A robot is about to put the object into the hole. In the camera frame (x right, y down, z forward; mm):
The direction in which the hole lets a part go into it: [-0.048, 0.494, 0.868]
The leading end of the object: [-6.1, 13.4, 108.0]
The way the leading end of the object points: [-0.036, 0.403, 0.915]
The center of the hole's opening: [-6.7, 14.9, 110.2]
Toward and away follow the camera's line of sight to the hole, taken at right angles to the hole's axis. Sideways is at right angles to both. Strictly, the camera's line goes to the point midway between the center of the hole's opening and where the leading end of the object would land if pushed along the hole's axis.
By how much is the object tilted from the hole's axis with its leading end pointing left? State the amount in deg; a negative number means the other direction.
-0.9
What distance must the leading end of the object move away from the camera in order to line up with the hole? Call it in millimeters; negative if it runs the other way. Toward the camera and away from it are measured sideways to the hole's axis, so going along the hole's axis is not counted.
0
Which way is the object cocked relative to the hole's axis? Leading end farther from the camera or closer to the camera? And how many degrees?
5.9° farther
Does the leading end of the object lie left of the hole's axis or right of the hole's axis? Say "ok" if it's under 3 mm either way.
ok
